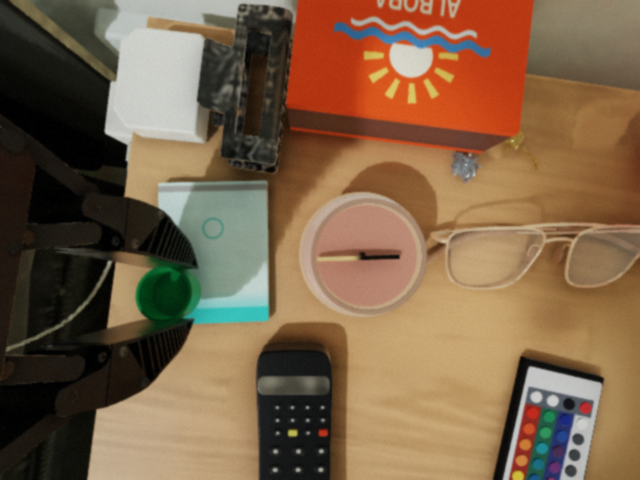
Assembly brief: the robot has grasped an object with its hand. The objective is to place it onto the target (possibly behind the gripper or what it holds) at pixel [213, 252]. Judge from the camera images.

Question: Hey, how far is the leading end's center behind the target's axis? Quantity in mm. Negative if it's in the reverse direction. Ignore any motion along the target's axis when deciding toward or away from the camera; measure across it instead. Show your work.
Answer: Leading end at (176, 293), target at (213, 252)
Gap along the axis ≈ 10.1 mm
Pushed straight on, it lands at (183, 290)
Its miss has a component of 38.7 px away from the viewer
Scale that way ≈ 1.61 px/mm
Offset = 38.7 / 1.61 = 24.0 mm
Final answer: 24.0
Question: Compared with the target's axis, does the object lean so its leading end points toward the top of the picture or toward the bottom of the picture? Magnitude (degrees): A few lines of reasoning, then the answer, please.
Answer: Leading end at (176, 293)
10 mm back along its center line: (168, 293)
If it were straight, that would be at (168, 296)
The difference has a component of 2.7 px toward the top of the picture
At about 1.78 px/mm, that's 2.7 / 1.78 = 1.5 mm
Its rear end leans asin(1.5 / 10) = 9° that way, so its leading end points toward the bottom of the picture
Final answer: Down, 9°
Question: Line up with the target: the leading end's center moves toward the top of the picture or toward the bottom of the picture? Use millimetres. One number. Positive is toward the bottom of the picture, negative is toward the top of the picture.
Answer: -17.9
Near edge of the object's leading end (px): (201, 286)
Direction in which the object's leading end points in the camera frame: [-0.02, 0.16, 0.99]
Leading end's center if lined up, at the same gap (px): (207, 253)
